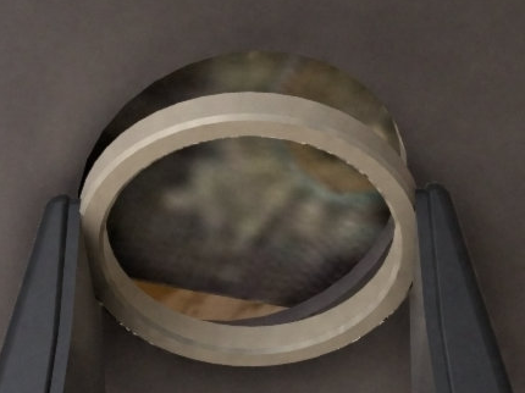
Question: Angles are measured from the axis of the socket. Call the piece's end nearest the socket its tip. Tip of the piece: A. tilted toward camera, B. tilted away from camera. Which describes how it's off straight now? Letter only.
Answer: A
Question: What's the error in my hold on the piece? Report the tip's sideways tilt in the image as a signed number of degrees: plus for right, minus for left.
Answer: 13°
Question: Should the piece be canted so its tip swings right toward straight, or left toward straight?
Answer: Left
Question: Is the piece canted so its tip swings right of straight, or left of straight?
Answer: Right
